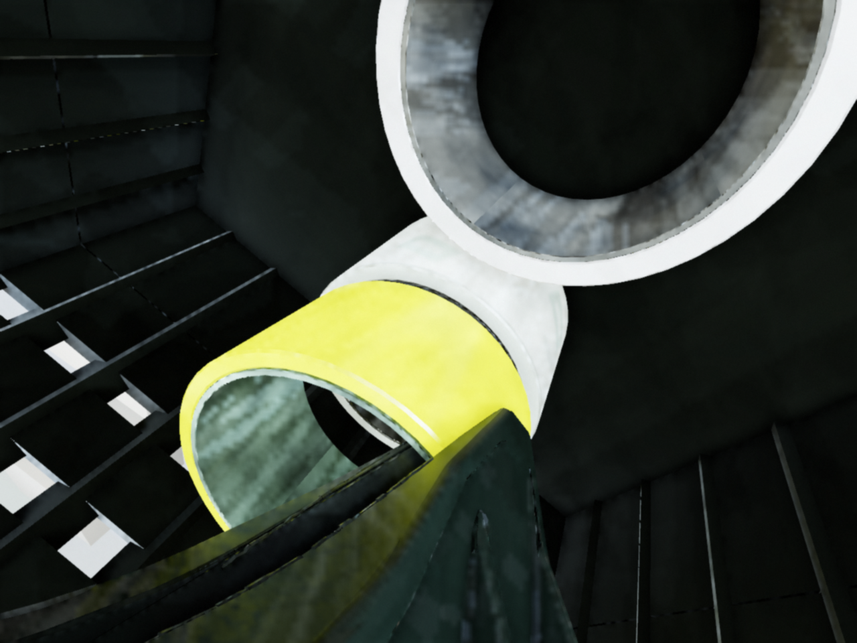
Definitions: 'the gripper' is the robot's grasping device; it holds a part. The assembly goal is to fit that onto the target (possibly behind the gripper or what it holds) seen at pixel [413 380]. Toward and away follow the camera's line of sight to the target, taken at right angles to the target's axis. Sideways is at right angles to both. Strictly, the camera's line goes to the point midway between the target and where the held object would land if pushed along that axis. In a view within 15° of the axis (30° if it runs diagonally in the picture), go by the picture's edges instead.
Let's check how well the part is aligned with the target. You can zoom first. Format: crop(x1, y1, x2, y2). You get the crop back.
crop(230, 100, 690, 560)
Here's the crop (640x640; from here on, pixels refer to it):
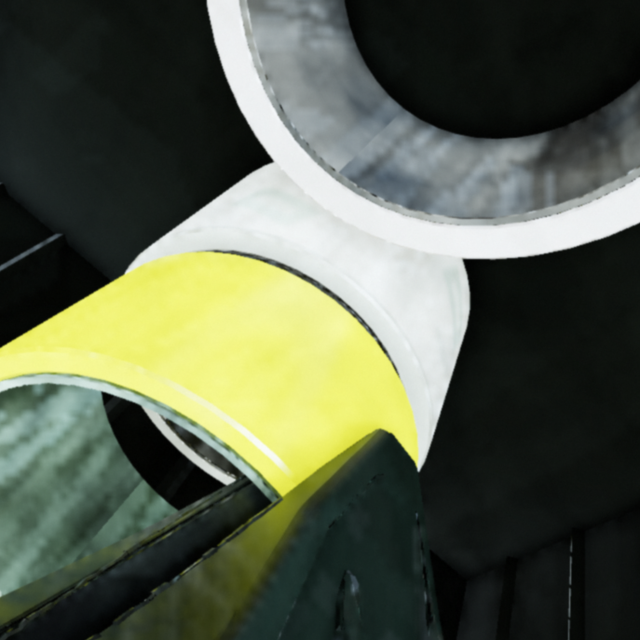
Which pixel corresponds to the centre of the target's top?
[254, 390]
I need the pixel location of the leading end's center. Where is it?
[232, 425]
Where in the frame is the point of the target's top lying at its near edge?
[339, 272]
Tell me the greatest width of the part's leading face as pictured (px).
370 px
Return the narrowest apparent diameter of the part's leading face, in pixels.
274 px
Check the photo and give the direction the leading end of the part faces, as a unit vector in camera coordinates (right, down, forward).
[0.36, -0.40, 0.85]
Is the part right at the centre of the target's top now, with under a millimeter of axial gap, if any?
No
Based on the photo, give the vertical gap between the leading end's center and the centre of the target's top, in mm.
12.5 mm
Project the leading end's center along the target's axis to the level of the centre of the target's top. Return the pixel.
[255, 393]
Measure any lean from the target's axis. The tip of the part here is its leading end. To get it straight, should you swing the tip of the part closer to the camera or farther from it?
closer
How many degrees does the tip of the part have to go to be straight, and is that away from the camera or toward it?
9°, toward the camera
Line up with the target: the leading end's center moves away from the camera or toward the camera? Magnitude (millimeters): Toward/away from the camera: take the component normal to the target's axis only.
Toward, 0.6 mm
